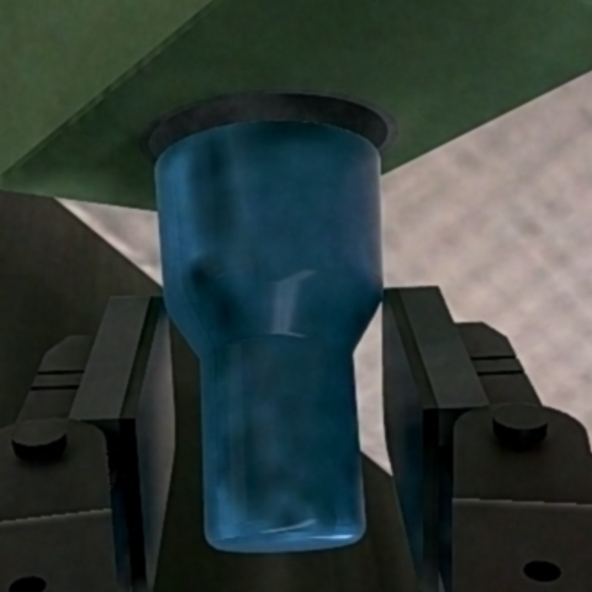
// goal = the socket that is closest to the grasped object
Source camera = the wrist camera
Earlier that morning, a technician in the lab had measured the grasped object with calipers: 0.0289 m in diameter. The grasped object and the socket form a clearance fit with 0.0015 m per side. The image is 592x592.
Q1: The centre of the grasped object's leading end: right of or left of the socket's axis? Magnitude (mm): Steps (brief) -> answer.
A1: Leading end at [267, 165], socket at [268, 141]
Gap along the axis ≈ 5.6 mm
Pushed straight in, it lands at [265, 125]
Its miss has a component of 2.6 px left
Scale that way ≈ 7.56 px/mm
Offset = 2.6 / 7.56 = 0.3 mm
Final answer: 0.3 mm left
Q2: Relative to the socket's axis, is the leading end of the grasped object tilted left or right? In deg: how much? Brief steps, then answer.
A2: Leading end at [267, 165]
30 mm back along its center line: [278, 396]
If it were straight, that would be at [280, 398]
The difference has a component of 1.8 px left
At about 8.29 px/mm, that's 1.8 / 8.29 = 0.2 mm
Its back end leans asin(0.2 / 30) = 0° that way
Final answer: 0°
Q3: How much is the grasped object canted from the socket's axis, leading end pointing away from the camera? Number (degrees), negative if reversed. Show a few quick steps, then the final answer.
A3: If it were straight, the grasped object would be seen about 70° from end-on
It's seen about 68° from end-on
Its back end leans 70 - 68 = 2° toward the camera, so its leading end points away from the camera
Final answer: 2
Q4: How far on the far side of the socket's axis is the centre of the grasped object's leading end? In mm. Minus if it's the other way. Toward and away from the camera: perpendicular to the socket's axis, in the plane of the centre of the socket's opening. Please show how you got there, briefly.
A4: Leading end at [267, 165], socket at [268, 141]
Gap along the axis ≈ 5.6 mm
Pushed straight in, it lands at [265, 125]
Its miss has a component of 15.8 px toward the camera
Scale that way ≈ 2.76 px/mm
Offset = 15.8 / 2.76 = 5.7 mm
Final answer: -5.7
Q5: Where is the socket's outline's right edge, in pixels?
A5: [387, 134]
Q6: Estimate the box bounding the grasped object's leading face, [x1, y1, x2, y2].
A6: [155, 119, 379, 205]
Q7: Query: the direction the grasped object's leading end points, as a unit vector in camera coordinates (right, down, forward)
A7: [-0.04, -0.93, 0.36]
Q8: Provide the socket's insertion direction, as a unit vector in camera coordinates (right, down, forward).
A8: [-0.05, -0.95, 0.32]
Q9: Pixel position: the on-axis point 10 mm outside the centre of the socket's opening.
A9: [272, 211]
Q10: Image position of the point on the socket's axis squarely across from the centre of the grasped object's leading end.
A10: [270, 180]
